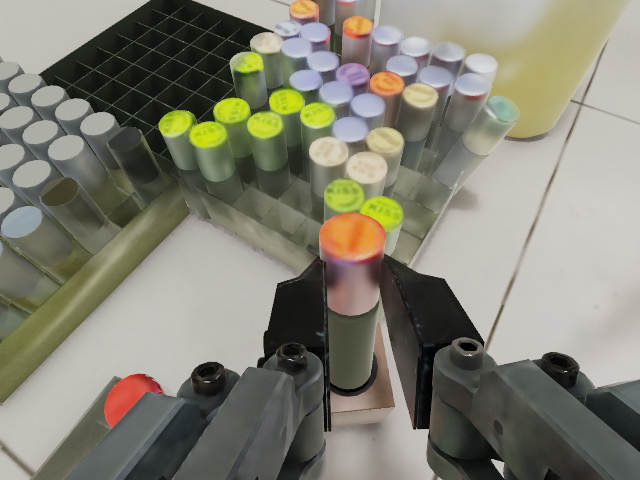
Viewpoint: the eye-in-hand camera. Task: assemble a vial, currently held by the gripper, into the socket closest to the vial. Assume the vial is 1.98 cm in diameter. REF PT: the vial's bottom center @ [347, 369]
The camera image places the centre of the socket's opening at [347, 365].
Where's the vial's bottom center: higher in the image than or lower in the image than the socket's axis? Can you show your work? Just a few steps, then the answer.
Bottom at [347, 369], socket at [347, 365]
Gap along the axis ≈ 8.3 mm
Pushed straight in, it lands at [346, 373]
Its miss has a component of 8.8 px toward the bottom of the picture
Scale that way ≈ 2.31 px/mm
Offset = 8.8 / 2.31 = 3.8 mm
So: Lower
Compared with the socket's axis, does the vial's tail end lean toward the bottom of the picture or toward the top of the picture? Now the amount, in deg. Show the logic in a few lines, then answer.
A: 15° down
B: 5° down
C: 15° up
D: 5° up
Bottom at [347, 369]
50 mm back along its center line: [350, 293]
If it were straight, that would be at [355, 329]
The difference has a component of 38.3 px toward the top of the picture
At about 2.89 px/mm, that's 38.3 / 2.89 = 13.3 mm
Its tail end leans asin(13.3 / 50) = 15° that way, so its bottom points toward the bottom of the picture
So: C
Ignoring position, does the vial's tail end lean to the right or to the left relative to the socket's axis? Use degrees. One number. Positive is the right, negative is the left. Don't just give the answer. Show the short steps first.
Bottom at [347, 369]
50 mm back along its center line: [350, 293]
If it were straight, that would be at [355, 329]
The difference has a component of 3.6 px to the left
At about 3.06 px/mm, that's 3.6 / 3.06 = 1.2 mm
Its tail end leans asin(1.2 / 50) = 1° that way, so its bottom points to the right
So: -1
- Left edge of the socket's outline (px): [321, 365]
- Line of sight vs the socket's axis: 15°
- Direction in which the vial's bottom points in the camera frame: [0.03, 0.73, 0.69]
